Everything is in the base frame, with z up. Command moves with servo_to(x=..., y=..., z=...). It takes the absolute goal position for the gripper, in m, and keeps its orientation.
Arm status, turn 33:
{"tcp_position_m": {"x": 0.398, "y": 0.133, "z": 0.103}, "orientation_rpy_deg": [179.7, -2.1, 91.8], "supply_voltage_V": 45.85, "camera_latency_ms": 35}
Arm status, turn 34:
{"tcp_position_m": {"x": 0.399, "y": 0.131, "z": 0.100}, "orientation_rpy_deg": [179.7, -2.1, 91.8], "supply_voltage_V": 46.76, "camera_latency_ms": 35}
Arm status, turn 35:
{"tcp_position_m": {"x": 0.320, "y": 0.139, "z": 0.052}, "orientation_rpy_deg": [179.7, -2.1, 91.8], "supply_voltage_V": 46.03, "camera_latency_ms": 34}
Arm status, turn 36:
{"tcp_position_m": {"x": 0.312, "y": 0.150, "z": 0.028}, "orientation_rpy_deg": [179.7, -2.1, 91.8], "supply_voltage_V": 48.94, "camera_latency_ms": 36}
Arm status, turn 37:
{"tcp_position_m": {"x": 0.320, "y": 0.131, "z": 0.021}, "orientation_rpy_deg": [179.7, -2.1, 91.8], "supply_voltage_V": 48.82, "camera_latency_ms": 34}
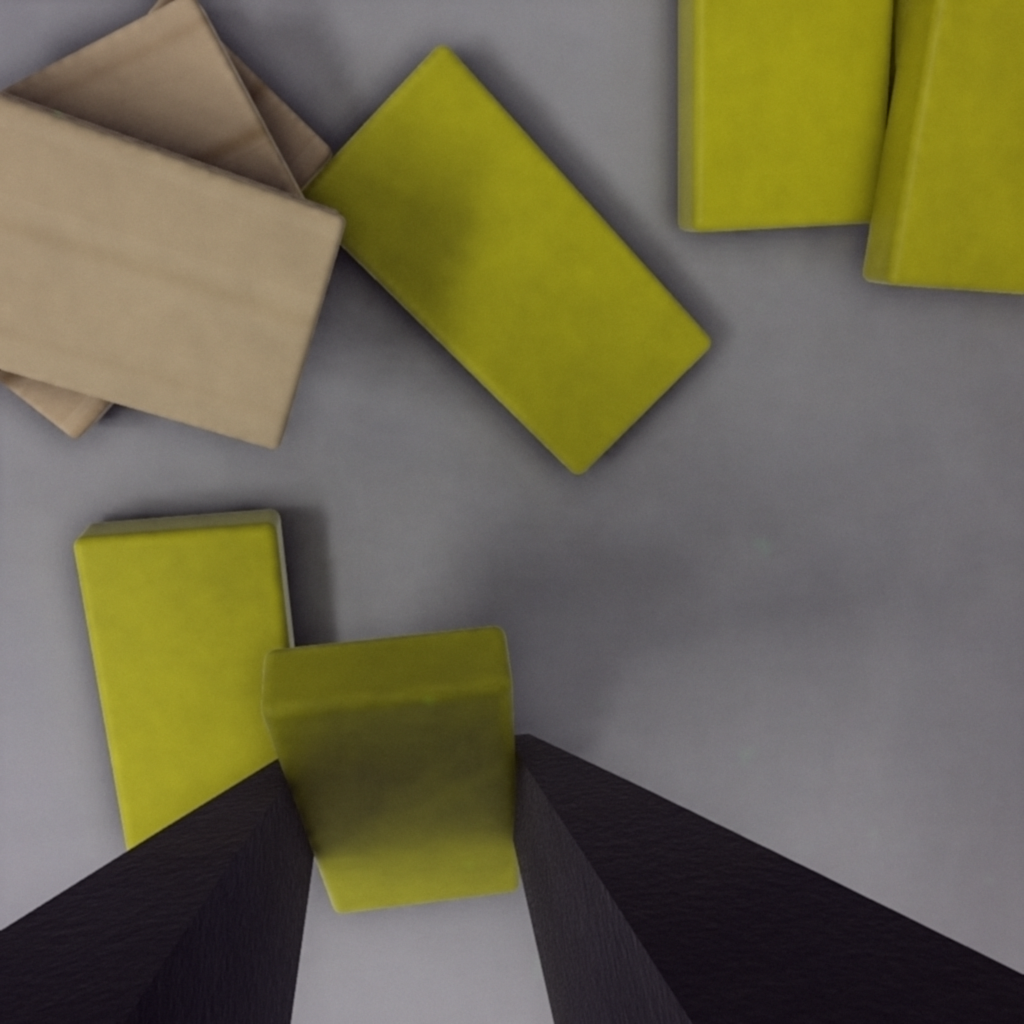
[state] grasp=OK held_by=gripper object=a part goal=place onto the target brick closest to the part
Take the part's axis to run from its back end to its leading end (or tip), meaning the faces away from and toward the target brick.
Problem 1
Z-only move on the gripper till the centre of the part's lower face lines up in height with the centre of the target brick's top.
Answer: servo_to(x=0.320, y=0.131, z=0.007)
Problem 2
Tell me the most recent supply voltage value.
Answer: 48.82 V
